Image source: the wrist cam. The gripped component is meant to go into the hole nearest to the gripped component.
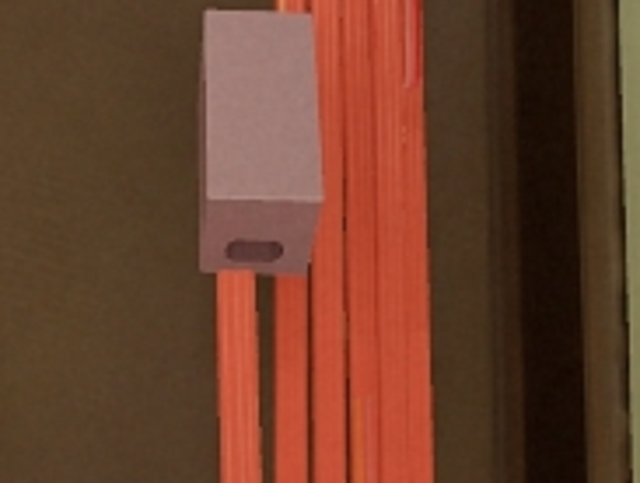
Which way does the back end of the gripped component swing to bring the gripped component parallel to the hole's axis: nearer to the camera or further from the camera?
nearer
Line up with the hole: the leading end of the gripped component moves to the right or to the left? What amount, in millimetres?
right, 3 mm
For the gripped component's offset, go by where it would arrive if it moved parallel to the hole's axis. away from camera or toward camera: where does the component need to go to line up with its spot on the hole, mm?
away from camera, 8 mm
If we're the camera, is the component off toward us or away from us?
toward us
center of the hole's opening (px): (253, 251)
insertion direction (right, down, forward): [-0.01, -0.88, 0.48]
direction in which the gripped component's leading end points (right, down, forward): [-0.02, -0.96, 0.26]
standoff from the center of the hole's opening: 10 mm
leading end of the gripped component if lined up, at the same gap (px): (255, 296)
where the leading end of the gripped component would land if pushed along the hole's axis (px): (234, 226)
